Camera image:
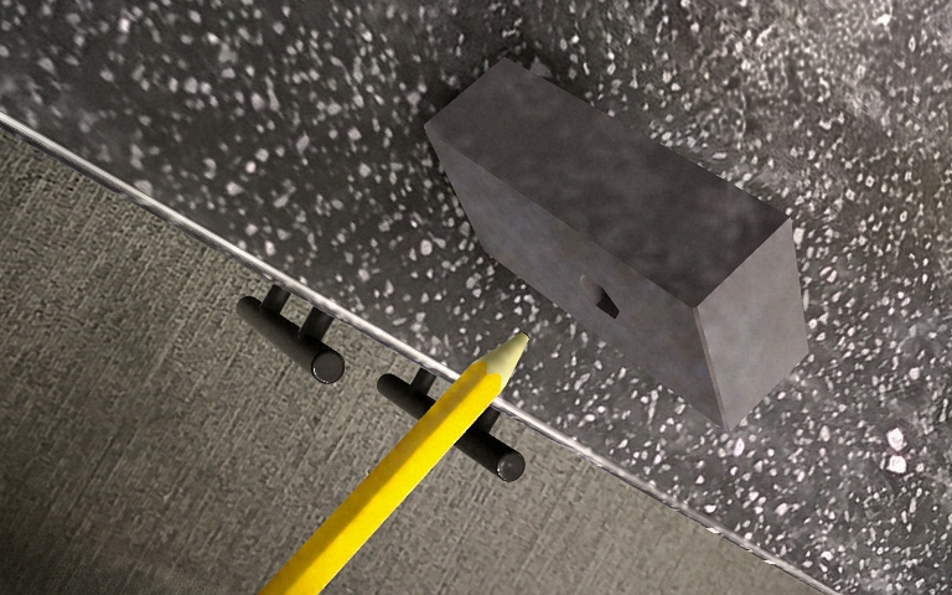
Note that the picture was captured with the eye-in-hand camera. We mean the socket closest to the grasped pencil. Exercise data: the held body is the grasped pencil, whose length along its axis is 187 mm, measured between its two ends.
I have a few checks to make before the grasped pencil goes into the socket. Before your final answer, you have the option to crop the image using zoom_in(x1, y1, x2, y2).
zoom_in(350, 210, 700, 560)
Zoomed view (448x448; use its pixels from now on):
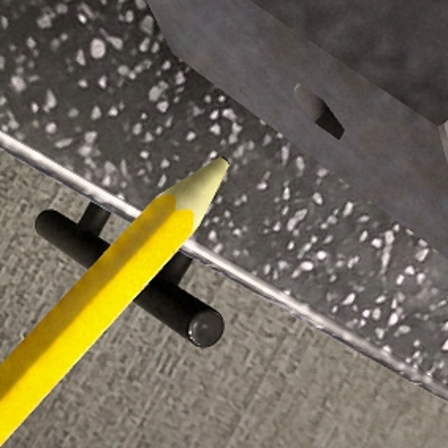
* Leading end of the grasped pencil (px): (225, 160)
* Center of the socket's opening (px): (318, 111)
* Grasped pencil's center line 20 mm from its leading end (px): (131, 262)
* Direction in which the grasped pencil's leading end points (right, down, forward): [0.64, -0.67, 0.37]
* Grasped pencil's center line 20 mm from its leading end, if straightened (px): (120, 257)
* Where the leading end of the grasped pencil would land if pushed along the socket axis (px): (300, 90)
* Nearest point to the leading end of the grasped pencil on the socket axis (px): (243, 181)

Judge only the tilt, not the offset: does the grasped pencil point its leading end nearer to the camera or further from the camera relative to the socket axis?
Further

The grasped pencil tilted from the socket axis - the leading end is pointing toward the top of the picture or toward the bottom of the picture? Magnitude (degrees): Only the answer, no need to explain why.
Up, 4°
